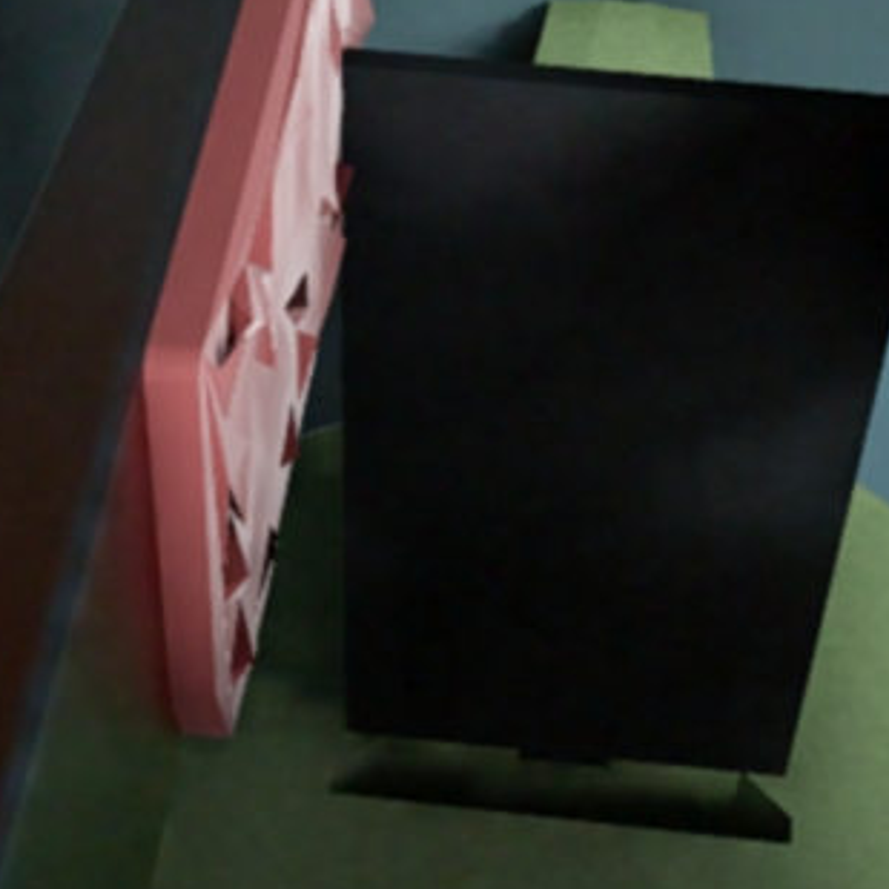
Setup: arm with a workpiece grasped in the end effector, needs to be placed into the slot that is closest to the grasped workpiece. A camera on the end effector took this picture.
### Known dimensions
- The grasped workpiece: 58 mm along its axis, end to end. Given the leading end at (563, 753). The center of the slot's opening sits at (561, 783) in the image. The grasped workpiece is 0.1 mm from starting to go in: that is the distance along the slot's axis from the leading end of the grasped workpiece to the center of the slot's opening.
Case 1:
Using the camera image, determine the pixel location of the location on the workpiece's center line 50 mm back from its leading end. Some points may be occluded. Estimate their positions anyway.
(627, 182)
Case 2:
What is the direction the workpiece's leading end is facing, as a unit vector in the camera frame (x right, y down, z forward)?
[-0.02, 0.67, 0.74]
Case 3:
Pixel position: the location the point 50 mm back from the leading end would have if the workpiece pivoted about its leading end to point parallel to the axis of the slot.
(640, 171)
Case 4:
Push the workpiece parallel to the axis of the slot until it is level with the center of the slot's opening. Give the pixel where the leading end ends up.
(563, 754)
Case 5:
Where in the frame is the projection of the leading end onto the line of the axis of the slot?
(561, 782)
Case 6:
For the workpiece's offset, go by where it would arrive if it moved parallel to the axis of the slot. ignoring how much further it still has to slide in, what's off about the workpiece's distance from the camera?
it's too far
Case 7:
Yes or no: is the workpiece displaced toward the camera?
No
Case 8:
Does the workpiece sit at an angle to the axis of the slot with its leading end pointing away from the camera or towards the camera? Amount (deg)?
Away, 1°
